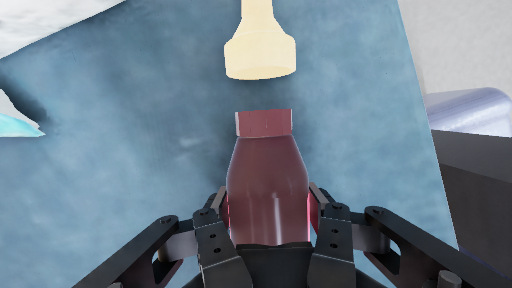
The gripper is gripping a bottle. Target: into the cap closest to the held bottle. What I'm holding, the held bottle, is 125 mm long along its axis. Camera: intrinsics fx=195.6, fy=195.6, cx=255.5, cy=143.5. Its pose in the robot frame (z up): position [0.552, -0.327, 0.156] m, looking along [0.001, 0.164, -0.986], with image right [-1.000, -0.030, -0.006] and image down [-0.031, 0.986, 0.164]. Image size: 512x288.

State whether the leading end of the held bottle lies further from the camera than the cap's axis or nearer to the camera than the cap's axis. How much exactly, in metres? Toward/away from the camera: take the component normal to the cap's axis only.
Can't tell exactly from this view: probably between 0.0070 m nearer and 0.0070 m further. A closer look or another angle would help.
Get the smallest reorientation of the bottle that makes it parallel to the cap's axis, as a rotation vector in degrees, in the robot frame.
[-1, 0, 1]
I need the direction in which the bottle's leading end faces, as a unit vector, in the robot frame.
[0.09, -1.00, -0.02]
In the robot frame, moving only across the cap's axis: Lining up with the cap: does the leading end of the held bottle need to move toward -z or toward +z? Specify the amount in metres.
Unclear from this view: somewhere between 0.0100 m -z and 0.0040 m +z. I'd look again from closer, or from another side.
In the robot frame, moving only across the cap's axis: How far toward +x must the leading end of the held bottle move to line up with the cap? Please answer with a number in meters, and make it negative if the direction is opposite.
0.0001
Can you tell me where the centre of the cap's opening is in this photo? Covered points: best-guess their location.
(261, 73)
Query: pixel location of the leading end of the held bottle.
(263, 110)
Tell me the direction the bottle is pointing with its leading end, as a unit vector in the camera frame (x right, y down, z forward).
[-0.06, -0.99, -0.14]
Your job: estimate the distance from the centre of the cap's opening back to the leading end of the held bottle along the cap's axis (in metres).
0.0229 m
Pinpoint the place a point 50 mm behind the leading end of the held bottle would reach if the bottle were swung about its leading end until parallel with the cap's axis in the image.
(267, 183)
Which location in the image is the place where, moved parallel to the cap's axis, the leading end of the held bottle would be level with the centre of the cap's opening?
(261, 74)
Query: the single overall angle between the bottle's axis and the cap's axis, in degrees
1.5 degrees
